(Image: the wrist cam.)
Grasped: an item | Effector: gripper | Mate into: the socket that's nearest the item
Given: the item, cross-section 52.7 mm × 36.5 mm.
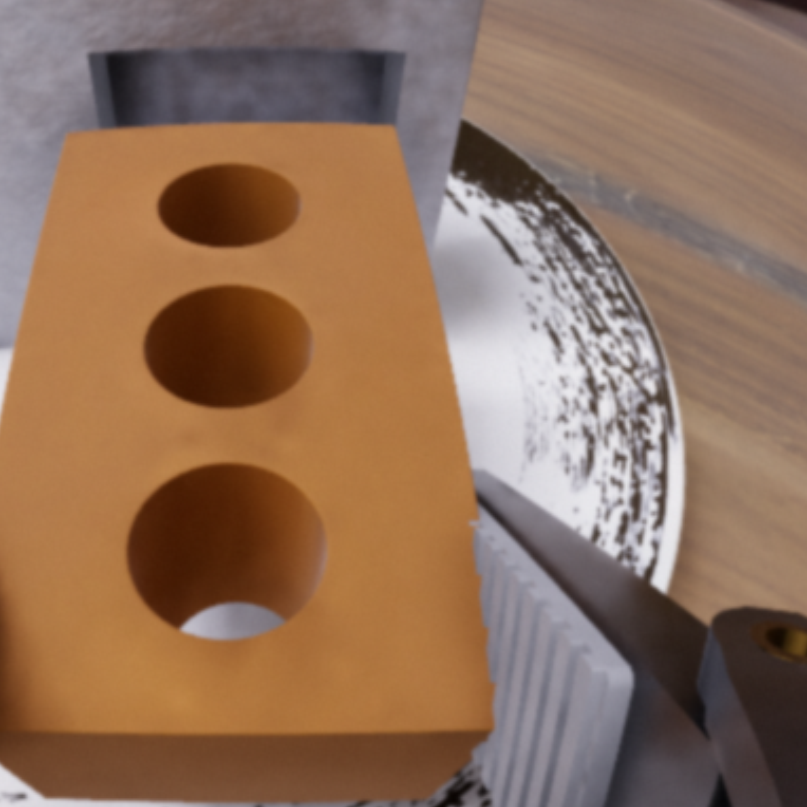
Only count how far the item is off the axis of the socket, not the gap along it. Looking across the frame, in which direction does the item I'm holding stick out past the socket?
To the left.
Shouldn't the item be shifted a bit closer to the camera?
Yes
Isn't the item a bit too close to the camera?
No
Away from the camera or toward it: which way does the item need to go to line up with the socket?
toward
